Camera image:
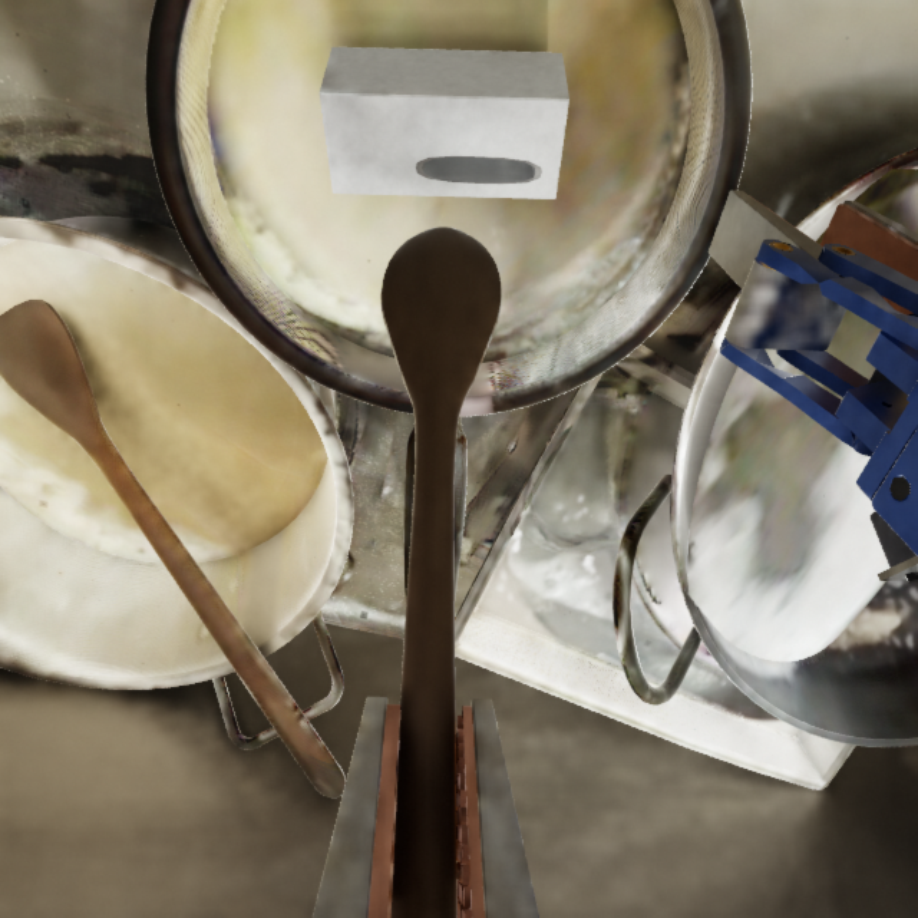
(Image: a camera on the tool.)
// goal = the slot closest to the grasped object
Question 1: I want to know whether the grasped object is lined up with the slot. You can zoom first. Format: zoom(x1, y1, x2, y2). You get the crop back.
zoom(170, 20, 700, 550)
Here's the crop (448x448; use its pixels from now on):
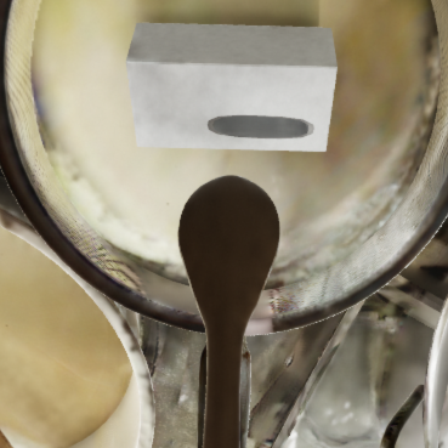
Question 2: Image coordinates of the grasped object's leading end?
(231, 178)
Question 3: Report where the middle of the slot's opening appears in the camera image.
(260, 127)
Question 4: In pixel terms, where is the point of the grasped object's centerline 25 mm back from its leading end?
(230, 223)
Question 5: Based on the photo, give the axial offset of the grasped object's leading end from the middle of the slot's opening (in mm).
26
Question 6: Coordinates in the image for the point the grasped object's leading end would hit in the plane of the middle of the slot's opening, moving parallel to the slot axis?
(233, 141)
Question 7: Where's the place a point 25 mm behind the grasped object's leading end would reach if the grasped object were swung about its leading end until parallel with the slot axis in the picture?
(229, 218)
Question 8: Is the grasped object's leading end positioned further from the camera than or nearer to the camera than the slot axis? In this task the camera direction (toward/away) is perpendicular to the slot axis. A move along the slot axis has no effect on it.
further
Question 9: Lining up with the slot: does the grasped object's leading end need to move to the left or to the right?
right
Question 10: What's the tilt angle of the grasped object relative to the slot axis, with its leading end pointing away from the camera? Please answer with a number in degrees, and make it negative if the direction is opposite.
-5.2
